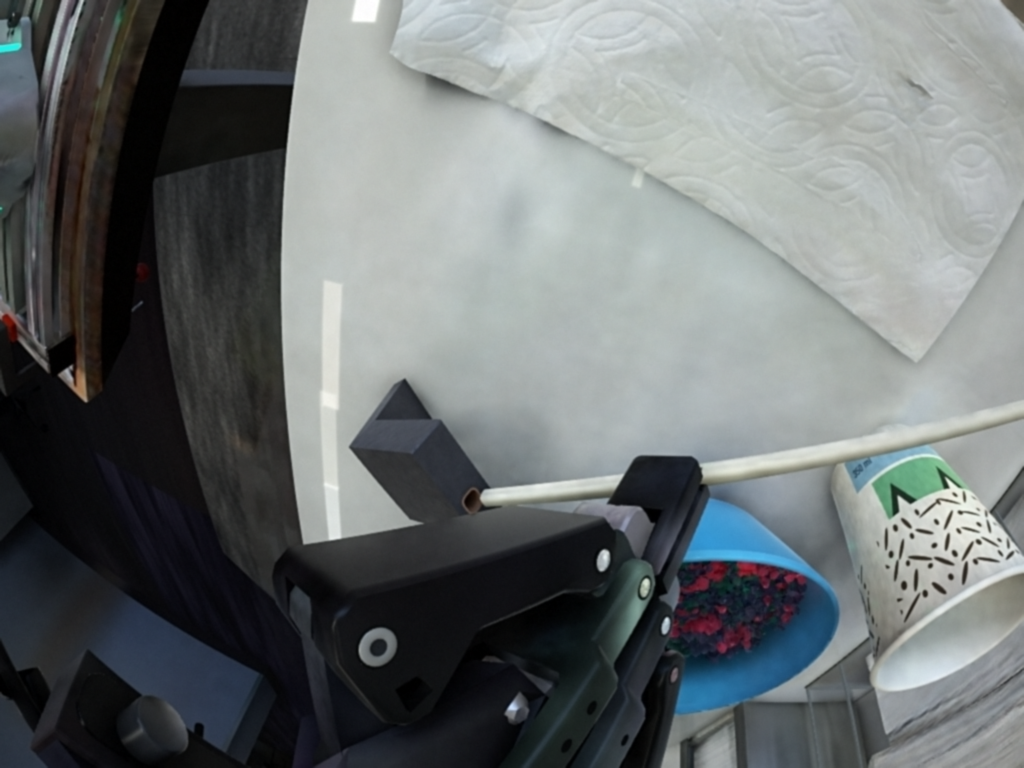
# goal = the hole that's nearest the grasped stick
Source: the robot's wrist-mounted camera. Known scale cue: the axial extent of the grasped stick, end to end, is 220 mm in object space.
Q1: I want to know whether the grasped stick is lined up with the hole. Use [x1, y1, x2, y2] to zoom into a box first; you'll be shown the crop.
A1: [430, 460, 540, 570]
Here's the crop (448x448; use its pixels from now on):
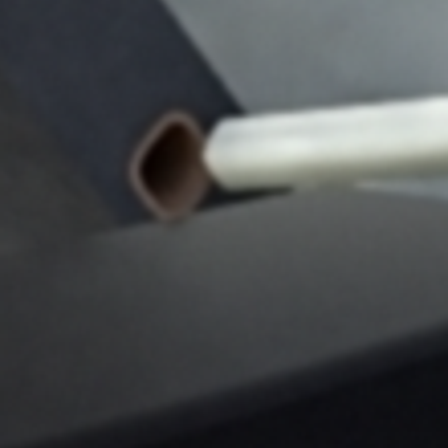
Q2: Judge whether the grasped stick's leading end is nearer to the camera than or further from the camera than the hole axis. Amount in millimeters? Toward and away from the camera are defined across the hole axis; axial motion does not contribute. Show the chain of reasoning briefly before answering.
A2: Leading end at (222, 155), hole at (174, 167)
Gap along the axis ≈ 3.1 mm
Pushed straight in, it lands at (200, 151)
Its miss has a component of 22.5 px further from the camera
Scale that way ≈ 8.13 px/mm
Offset = 22.5 / 8.13 = 2.8 mm
Answer: 2.8 mm further
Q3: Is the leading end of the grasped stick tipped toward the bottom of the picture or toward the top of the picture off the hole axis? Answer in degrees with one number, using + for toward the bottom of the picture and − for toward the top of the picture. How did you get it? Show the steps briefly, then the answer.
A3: Leading end at (222, 155)
10 mm back along its center line: (308, 149)
If it were straight, that would be at (298, 167)
The difference has a component of 19.9 px toward the top of the picture
At about 11.25 px/mm, that's 19.9 / 11.25 = 1.8 mm
Its back end leans asin(1.8 / 10) = 10° that way, so its leading end points toward the bottom of the picture
Answer: 10
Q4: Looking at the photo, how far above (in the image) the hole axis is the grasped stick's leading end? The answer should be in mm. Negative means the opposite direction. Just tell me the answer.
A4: 1.9
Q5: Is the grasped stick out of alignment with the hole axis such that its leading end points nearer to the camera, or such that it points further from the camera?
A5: Nearer
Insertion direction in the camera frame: [-0.71, 0.06, 0.70]
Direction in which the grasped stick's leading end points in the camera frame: [-0.79, 0.20, 0.57]
